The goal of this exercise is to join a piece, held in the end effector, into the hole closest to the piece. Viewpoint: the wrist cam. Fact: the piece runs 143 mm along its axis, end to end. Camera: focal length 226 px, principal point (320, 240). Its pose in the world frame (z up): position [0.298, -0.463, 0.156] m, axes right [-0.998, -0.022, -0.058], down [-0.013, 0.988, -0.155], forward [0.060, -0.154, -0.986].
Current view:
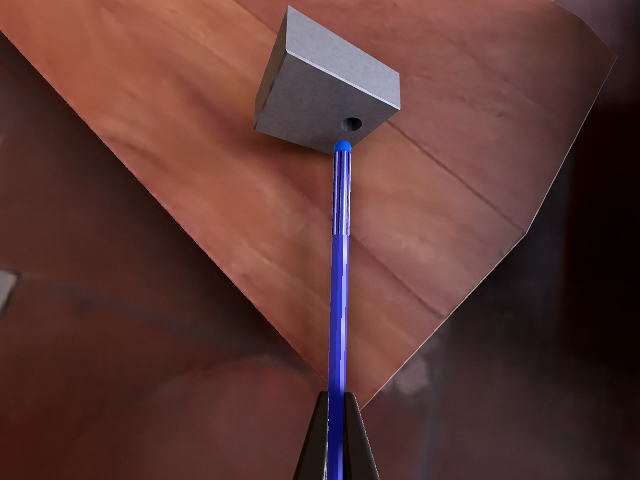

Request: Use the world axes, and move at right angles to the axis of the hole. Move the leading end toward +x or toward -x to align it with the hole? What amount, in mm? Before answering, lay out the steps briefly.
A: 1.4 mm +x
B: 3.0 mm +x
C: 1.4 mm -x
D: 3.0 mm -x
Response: Move to the right ≈ 3.3 mm, along [-1.00, 0.00, 0.06]
Move away from the viewer ≈ -4.8 mm, along [-0.06, 0.00, -1.00]
x: 3.3 × -1.0 + -4.8 × -0.06 = -3.0 mm
Answer: D
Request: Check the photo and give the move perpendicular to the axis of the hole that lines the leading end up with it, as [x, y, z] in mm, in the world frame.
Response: [-3.0, 0.0, 5.0]
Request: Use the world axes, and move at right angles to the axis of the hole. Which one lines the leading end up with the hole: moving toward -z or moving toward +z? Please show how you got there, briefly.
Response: Move to the right ≈ 3.3 mm, along [-1.00, 0.00, 0.06]
Move away from the viewer ≈ -4.8 mm, along [-0.06, 0.00, -1.00]
z: 3.3 × 0.06 + -4.8 × -1.0 = 5.0 mm
Answer: +z
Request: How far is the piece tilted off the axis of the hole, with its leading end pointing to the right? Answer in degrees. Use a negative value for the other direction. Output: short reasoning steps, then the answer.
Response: Leading end at (342, 143)
50 mm back along its center line: (339, 269)
If it were straight, that would be at (341, 269)
The difference has a component of 2.5 px to the left
At about 2.67 px/mm, that's 2.5 / 2.67 = 0.9 mm
Its tail end leans asin(0.9 / 50) = 1° that way, so its leading end points to the right
Answer: +1
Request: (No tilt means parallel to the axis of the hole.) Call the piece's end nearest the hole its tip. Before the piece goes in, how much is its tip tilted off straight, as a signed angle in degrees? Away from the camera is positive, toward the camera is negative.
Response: -5°
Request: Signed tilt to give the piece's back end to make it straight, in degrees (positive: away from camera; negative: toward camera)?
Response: -5°
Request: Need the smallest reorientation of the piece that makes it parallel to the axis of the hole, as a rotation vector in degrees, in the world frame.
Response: [5, 0, 1]
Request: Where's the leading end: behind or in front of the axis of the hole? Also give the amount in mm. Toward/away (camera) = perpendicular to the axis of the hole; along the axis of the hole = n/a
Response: Behind, 4.8 mm
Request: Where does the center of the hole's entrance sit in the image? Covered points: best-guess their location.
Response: (351, 124)
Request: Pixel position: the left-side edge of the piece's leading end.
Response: (334, 143)
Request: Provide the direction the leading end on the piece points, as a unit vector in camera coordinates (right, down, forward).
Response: [0.03, -1.00, 0.07]
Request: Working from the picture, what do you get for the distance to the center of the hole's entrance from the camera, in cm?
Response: 9.8 cm
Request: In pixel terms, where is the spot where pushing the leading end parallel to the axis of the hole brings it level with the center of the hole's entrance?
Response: (342, 132)
